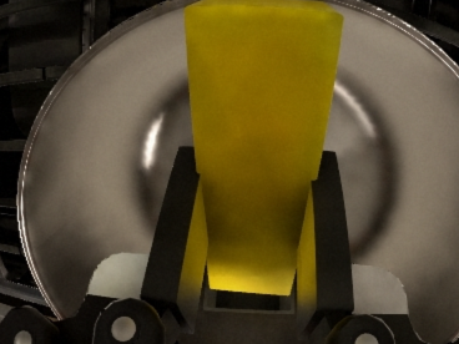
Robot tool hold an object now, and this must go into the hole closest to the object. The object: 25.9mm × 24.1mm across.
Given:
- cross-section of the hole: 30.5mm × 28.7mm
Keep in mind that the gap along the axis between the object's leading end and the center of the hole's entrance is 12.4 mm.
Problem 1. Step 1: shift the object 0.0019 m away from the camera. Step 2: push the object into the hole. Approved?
No. Tilt the object's rear end 10° towards the camera, pivoting on its leading end. Twist it 3° counterclockwise, as seen from its rear end. Then make that move, and push it straight in.
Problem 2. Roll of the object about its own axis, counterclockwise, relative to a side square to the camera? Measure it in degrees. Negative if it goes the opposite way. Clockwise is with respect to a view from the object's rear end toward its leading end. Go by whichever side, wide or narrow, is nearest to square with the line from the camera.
-2
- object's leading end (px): (252, 263)
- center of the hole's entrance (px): (250, 273)
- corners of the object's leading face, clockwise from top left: (219, 234), (290, 240), (289, 296), (209, 289)
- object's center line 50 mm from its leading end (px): (260, 131)
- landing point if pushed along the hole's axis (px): (251, 278)
